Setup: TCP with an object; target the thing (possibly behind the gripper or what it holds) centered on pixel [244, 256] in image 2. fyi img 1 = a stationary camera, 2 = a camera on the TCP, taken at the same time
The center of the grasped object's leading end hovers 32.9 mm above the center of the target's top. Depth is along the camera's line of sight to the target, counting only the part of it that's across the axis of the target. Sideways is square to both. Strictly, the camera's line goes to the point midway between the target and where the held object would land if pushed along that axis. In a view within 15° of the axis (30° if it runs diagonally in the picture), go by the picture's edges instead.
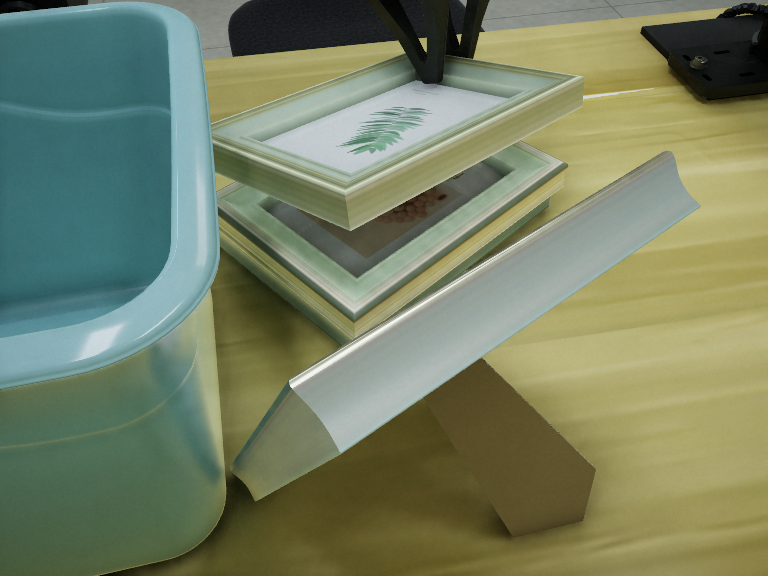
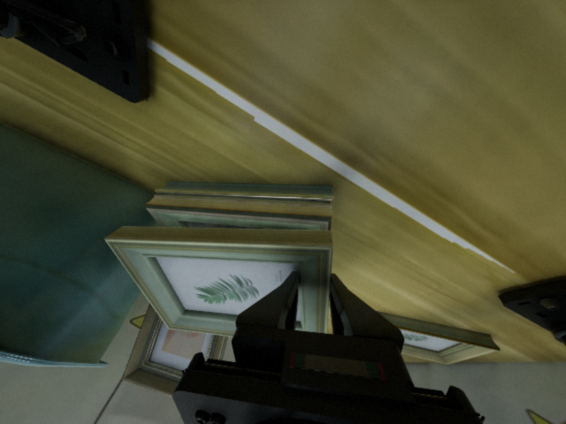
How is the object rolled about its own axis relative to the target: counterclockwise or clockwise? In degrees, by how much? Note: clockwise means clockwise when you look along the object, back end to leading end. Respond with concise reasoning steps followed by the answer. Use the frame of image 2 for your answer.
Across its leading end, its midline runs from [155, 277] to [327, 290]
Matched to the target, that would run from [154, 277] to [327, 290]
So it's rolled about 0°
So: 0 deg
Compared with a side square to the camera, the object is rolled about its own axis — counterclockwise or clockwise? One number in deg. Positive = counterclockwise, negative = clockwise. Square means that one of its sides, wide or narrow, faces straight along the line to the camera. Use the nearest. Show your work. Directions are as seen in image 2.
Across its leading end, its midline runs from [155, 277] to [327, 290]
Square to the camera, that would run from [145, 247] to [315, 315]
So it's rolled about 28° counterclockwise
So: 28
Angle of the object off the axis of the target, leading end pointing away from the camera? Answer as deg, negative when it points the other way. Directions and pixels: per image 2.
14
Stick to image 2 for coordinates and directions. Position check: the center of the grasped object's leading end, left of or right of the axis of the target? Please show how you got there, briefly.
Leading end at [234, 283], target at [244, 256]
Gap along the axis ≈ 32.9 mm
Pushed straight on, it lands at [245, 256]
Its miss has a component of 1.3 px right
Scale that way ≈ 0.85 px/mm
Offset = 1.3 / 0.85 = 1.5 mm
So: right
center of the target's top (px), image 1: [388, 179]
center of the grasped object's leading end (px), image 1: [390, 135]
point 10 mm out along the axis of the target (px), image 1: [388, 166]
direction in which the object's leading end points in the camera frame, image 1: [0.10, 0.83, 0.55]
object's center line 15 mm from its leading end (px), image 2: [228, 295]
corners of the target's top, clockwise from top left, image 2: [143, 206], [330, 220], [324, 295], [199, 274]
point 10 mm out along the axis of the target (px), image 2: [240, 263]
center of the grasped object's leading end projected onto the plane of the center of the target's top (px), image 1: [391, 178]
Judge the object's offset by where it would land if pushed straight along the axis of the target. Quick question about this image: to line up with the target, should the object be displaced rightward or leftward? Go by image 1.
It should be displaced leftward.
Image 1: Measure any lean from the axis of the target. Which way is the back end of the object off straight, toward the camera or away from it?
Away from the camera, by 13°.
